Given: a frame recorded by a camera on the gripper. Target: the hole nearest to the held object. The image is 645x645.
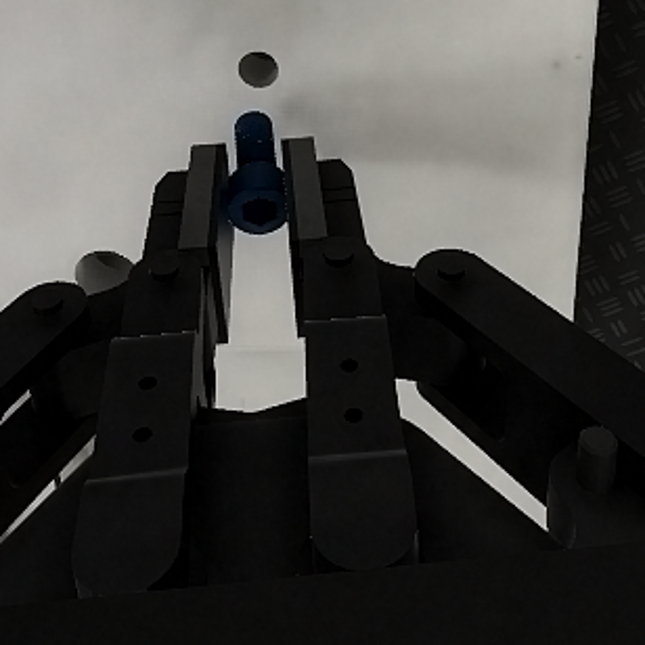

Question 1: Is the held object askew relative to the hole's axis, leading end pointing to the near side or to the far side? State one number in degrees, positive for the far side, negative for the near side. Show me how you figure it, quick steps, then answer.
Leading end at (253, 124)
20 mm back along its center line: (257, 183)
If it were straight, that would be at (240, 174)
The difference has a component of 6.0 px to the far side
At about 4.06 px/mm, that's 6.0 / 4.06 = 1.5 mm
Its back end leans asin(1.5 / 20) = 4° that way, so its leading end points to the near side
So: -4
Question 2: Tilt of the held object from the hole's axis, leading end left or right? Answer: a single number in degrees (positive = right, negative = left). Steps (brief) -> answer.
Leading end at (253, 124)
20 mm back along its center line: (257, 183)
If it were straight, that would be at (240, 174)
The difference has a component of 18.4 px right
At about 4.89 px/mm, that's 18.4 / 4.89 = 3.8 mm
Its back end leans asin(3.8 / 20) = 11° that way, so its leading end points left
So: -11
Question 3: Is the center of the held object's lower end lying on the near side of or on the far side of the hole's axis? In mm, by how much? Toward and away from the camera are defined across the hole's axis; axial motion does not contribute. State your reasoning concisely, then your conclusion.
Leading end at (253, 124), hole at (258, 70)
Gap along the axis ≈ 9.5 mm
Pushed straight in, it lands at (258, 103)
Its miss has a component of 32.7 px to the far side
Scale that way ≈ 3.82 px/mm
Offset = 32.7 / 3.82 = 8.6 mm
So: 8.6 mm to the far side
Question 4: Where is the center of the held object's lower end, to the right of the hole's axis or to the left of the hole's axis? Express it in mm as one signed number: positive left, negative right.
-2.0
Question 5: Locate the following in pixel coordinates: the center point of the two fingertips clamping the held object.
(257, 197)
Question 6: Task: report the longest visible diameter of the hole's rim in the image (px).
40
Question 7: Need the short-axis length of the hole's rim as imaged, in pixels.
35
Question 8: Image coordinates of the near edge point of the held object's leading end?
(257, 109)
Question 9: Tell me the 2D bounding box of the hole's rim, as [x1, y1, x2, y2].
[238, 52, 278, 87]
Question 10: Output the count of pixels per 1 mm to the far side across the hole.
3.9
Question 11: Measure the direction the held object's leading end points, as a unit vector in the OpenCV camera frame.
[-0.12, -0.55, 0.83]
